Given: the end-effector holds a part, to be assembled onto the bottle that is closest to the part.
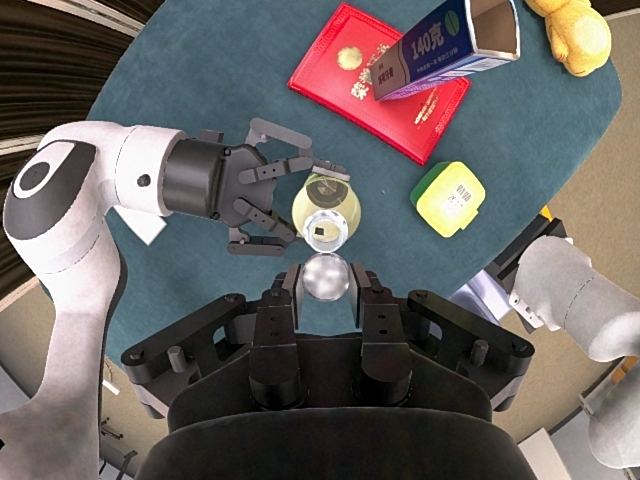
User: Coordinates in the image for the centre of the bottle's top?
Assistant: [325, 236]
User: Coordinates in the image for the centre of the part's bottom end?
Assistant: [325, 275]
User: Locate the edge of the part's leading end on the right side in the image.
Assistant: [349, 275]
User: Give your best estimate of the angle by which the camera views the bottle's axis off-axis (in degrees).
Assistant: 20
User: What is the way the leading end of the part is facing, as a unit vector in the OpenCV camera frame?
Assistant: [0.02, 0.02, 1.00]
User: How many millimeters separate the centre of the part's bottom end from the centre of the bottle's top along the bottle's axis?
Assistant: 32 mm
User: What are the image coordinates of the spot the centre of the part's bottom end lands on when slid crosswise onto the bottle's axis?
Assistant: [325, 255]
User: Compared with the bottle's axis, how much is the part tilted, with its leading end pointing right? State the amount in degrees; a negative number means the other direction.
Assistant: 0
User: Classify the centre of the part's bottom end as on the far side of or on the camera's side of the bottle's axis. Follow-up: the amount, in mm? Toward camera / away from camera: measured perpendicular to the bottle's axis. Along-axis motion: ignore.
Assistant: 13 mm to the far side
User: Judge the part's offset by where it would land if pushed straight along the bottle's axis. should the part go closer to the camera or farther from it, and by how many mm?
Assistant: closer to the camera, 13 mm
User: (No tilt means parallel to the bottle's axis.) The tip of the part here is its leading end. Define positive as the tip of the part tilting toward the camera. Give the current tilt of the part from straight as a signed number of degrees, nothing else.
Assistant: -22
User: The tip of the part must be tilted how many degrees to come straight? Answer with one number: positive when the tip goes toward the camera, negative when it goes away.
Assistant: +22°
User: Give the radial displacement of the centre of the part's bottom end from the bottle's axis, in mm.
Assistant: 13
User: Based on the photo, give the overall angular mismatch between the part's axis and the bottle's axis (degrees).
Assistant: 22
